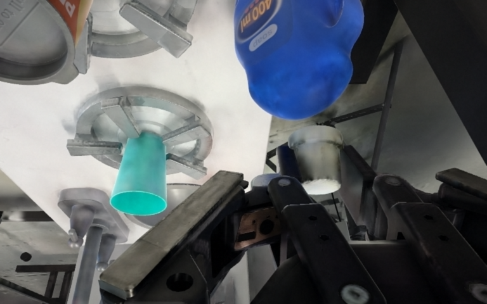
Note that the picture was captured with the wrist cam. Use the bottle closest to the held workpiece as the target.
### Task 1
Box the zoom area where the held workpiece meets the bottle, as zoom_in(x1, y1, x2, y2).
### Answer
zoom_in(230, 80, 390, 240)
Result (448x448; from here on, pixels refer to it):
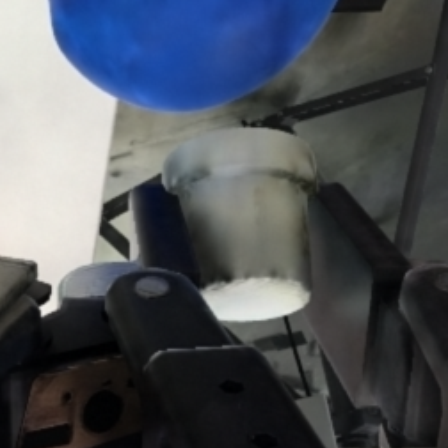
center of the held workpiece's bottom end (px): [236, 164]
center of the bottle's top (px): [221, 76]
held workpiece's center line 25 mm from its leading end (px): [250, 302]
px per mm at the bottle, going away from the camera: 3.7
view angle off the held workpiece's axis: 61°
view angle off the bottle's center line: 50°
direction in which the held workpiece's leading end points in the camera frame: [0.01, -0.89, 0.45]
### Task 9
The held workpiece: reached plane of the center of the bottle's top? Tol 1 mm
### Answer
no
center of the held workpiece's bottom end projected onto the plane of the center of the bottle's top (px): [221, 94]
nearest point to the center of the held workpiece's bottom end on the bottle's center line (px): [236, 147]
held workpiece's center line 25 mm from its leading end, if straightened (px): [263, 293]
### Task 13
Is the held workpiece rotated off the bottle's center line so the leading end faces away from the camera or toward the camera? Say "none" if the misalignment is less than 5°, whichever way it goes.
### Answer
toward
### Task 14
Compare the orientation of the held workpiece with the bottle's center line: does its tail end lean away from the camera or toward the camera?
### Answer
away
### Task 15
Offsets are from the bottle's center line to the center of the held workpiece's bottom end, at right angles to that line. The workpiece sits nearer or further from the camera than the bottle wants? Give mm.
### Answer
Further, 4.9 mm.
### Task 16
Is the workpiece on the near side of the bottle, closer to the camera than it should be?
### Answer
No
